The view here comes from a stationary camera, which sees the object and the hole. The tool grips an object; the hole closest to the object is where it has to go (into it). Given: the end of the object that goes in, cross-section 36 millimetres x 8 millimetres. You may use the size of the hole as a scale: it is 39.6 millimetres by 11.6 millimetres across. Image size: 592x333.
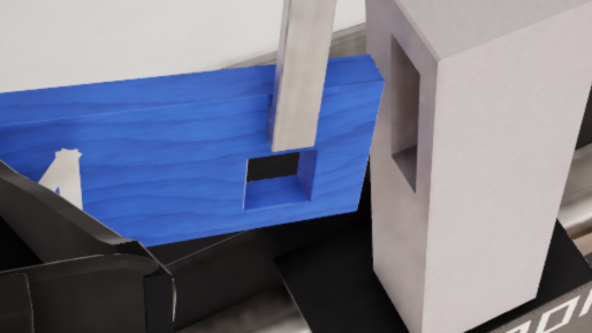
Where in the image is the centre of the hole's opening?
(404, 118)

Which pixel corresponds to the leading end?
(363, 136)

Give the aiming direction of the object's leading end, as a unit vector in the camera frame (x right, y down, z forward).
[0.90, -0.16, 0.40]

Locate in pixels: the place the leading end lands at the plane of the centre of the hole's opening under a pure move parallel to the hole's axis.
(404, 119)

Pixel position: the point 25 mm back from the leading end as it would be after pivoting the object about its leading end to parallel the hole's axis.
(246, 184)

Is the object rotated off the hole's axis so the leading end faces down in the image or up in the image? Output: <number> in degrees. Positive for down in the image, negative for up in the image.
13

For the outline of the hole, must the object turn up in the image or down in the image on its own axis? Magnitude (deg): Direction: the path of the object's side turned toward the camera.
5° down

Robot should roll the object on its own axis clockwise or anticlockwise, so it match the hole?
clockwise

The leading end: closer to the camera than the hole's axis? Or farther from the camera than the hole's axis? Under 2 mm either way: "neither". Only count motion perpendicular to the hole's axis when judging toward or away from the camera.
neither

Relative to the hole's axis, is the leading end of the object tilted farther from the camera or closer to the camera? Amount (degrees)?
6° farther
